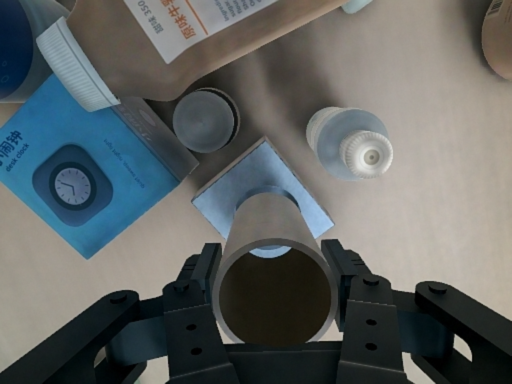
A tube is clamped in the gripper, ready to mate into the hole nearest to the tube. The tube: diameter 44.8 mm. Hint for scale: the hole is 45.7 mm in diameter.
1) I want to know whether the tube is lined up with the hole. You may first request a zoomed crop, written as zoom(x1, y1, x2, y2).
zoom(100, 84, 400, 384)
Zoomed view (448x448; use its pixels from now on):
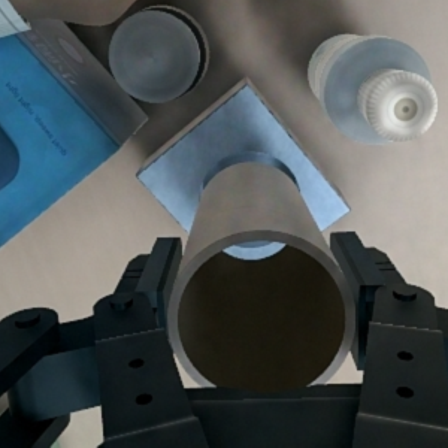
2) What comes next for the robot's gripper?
Tilt the tube's back end 6 degrees farther from the camera, pivoting on its leading end. Shift the tube 0.8 mm closer to the camera. Then slide it straight in.
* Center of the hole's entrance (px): [249, 200]
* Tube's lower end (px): [251, 214]
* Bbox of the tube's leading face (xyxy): [197, 161, 304, 265]
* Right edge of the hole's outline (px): [300, 198]
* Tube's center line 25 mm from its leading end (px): [252, 231]
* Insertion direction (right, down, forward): [0.01, -0.26, 0.97]
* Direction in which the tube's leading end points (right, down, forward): [0.01, -0.16, 0.99]
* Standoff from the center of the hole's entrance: 14.9 mm
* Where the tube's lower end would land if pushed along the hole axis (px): [250, 202]
